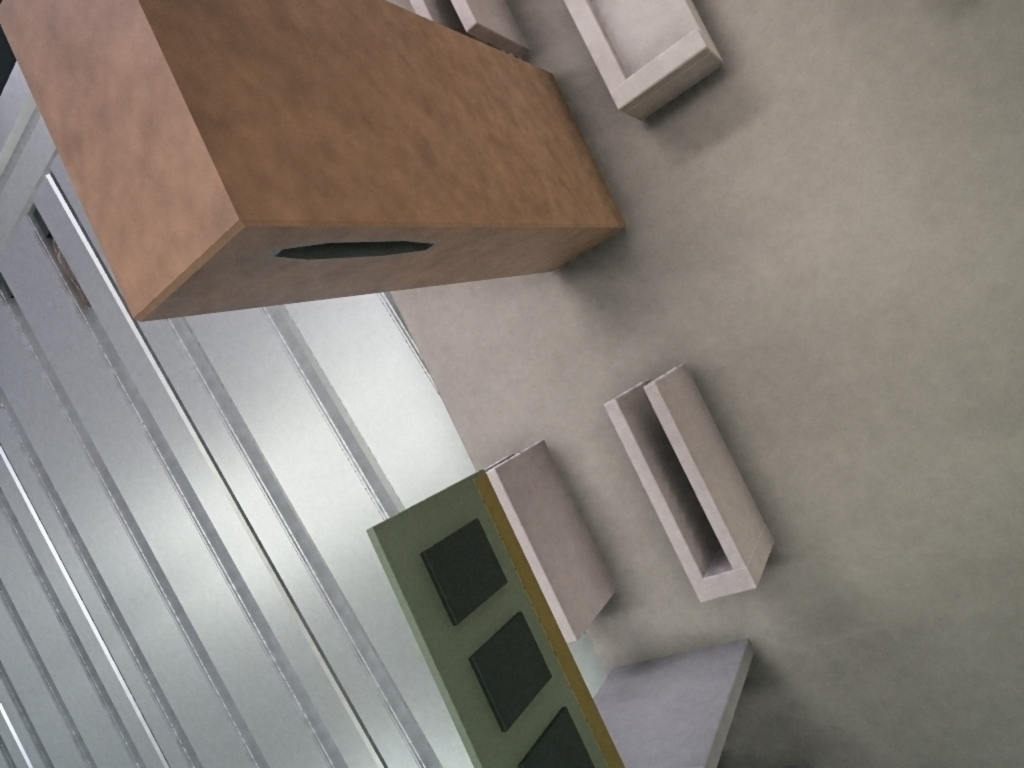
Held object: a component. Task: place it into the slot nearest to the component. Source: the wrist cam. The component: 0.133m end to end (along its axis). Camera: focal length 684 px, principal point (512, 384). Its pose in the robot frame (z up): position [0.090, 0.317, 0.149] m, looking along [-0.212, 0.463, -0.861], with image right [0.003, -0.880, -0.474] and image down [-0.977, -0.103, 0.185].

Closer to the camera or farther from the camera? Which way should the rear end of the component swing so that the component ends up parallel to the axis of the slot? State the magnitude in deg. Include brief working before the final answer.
Leading end at (431, 495)
30 mm back along its center line: (526, 700)
If it were straight, that would be at (525, 698)
The difference has a component of 2.2 px closer to the camera
At about 2.83 px/mm, that's 2.2 / 2.83 = 0.8 mm
Its rear end leans asin(0.8 / 30) = 2° that way, so its leading end points farther from the camera
Answer: farther, 2°
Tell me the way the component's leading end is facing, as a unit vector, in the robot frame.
[0.86, 0.50, -0.02]
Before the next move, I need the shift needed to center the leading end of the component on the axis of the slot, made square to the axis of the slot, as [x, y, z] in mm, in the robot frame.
[6.9, -12.2, 8.6]
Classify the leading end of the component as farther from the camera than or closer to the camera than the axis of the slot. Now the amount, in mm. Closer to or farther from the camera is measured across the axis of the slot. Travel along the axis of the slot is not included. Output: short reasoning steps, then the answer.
Leading end at (431, 495), slot at (364, 249)
Gap along the axis ≈ 30.1 mm
Pushed straight in, it lands at (339, 298)
Its miss has a component of 34.4 px farther from the camera
Scale that way ≈ 2.21 px/mm
Offset = 34.4 / 2.21 = 15.6 mm
Answer: farther, 15.6 mm
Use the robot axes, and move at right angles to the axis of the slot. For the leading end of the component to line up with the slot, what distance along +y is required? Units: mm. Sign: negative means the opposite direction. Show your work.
Move right ≈ 5.5 mm, along [0.38, -0.68, -0.63]
Move farther from the camera ≈ -15.5 mm, along [-0.31, 0.55, -0.78]
y: 5.5 × -0.68 + -15.5 × 0.55 = -12.3 mm
Answer: -12.3
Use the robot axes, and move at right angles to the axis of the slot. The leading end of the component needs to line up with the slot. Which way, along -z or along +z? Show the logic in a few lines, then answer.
Move right ≈ 5.5 mm, along [0.38, -0.68, -0.63]
Move farther from the camera ≈ -15.5 mm, along [-0.31, 0.55, -0.78]
z: 5.5 × -0.63 + -15.5 × -0.78 = 8.6 mm
Answer: +z
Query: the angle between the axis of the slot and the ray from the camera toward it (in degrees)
73°
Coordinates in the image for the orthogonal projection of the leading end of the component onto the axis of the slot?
(474, 483)
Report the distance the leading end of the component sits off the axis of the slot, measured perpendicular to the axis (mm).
16.5 mm
